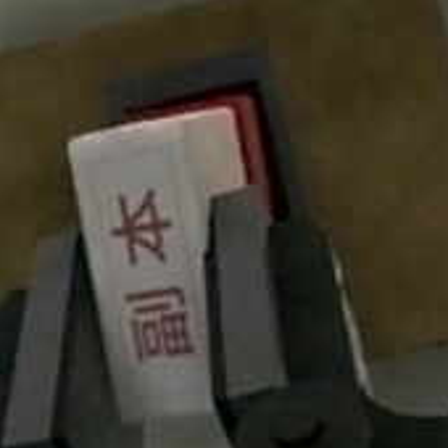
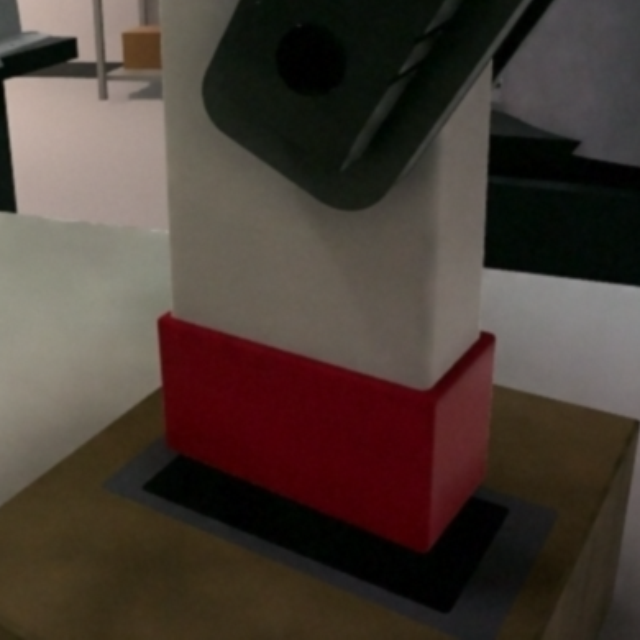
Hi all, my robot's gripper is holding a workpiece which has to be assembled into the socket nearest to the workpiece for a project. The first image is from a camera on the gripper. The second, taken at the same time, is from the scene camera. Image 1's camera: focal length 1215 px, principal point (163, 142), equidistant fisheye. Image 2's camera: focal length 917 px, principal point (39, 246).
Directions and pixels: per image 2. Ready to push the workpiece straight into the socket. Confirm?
Not yet. Roll the workpiece 3° anticlockwise, as seen from its tail end. Then slide it straight in.

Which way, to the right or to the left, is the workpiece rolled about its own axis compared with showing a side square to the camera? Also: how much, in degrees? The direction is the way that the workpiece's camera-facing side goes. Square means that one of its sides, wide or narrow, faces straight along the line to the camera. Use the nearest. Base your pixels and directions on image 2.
Left, 29°

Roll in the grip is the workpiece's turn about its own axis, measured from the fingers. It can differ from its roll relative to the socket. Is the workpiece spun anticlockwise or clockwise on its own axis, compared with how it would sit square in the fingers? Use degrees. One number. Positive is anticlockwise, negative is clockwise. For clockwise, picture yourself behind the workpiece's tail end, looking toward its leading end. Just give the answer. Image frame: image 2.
-5

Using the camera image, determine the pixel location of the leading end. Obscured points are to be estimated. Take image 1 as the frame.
(217, 217)

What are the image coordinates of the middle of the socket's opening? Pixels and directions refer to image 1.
(219, 216)

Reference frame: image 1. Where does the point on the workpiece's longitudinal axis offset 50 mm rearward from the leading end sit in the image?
(169, 259)

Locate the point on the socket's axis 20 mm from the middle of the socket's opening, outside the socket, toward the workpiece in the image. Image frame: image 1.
(209, 228)

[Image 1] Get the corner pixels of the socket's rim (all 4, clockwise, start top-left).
(122, 109), (257, 76), (316, 322), (181, 352)

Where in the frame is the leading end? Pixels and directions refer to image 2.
(316, 462)

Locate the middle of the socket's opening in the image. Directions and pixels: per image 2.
(317, 498)

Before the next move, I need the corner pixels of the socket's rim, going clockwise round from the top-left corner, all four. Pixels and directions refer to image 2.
(139, 488), (224, 415), (511, 508), (448, 615)

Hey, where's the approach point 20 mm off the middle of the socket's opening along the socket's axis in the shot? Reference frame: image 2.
(319, 366)

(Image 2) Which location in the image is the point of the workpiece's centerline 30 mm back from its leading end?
(316, 255)

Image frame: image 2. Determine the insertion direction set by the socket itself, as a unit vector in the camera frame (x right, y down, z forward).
[0.09, 0.93, 0.35]

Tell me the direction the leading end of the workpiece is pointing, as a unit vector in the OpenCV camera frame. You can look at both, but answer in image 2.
[0.11, 0.92, 0.37]

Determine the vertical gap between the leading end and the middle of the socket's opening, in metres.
0.006 m

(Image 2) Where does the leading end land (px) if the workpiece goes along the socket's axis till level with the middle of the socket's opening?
(315, 497)

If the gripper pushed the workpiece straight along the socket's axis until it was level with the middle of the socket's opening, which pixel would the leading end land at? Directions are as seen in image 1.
(219, 214)

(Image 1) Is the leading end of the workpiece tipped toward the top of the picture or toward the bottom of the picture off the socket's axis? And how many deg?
0°
